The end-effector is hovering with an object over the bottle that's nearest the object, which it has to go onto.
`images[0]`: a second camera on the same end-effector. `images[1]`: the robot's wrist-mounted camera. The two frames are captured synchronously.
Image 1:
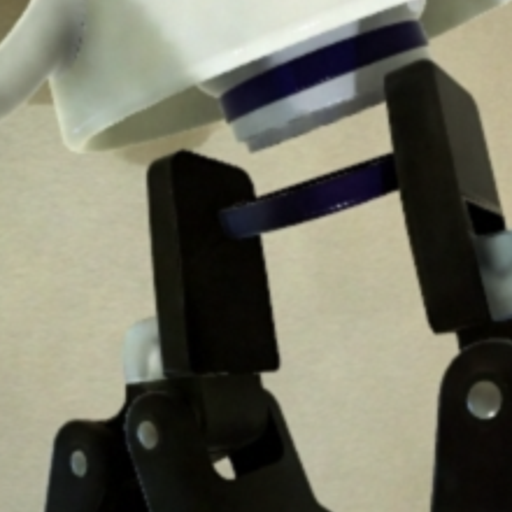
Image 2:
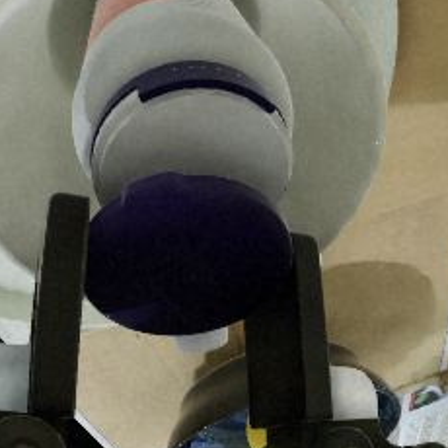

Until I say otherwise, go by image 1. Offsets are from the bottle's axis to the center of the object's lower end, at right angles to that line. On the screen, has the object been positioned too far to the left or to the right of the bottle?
It has been positioned too far to the left.
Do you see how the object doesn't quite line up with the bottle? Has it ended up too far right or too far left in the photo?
It's ended up too far left.
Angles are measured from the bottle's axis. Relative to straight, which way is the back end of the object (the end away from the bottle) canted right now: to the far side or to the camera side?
Camera side
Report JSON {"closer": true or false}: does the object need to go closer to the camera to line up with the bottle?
{"closer": false}
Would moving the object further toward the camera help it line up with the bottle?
No
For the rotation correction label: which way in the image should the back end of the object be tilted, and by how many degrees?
Right, 3°
